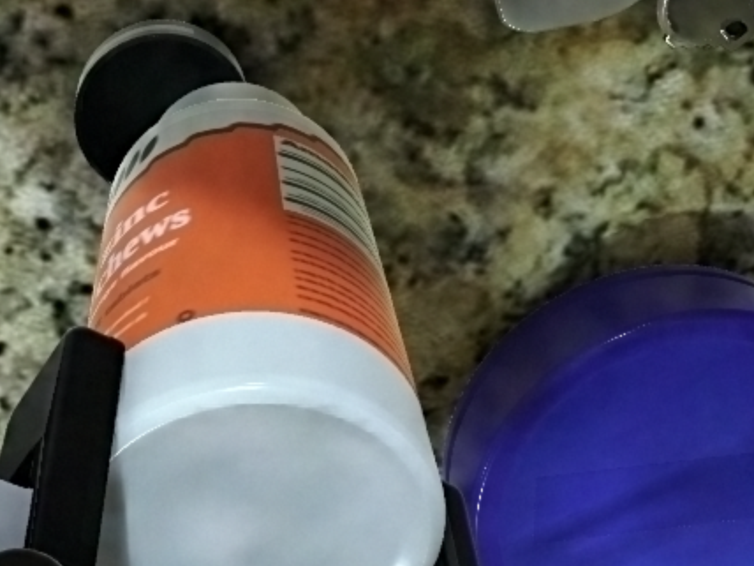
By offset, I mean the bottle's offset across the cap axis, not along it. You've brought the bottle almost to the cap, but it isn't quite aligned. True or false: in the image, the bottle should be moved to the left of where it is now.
True
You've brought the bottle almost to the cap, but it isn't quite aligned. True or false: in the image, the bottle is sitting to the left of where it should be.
False
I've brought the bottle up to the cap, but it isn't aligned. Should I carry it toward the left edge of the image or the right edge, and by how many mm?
The left edge, 13.8 mm
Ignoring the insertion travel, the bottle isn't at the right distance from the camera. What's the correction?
Bring it closer to the camera.
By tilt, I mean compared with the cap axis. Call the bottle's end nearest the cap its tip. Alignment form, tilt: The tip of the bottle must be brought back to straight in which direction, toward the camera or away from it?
The tip must be brought back 5° away from the camera.
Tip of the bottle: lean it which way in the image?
Left
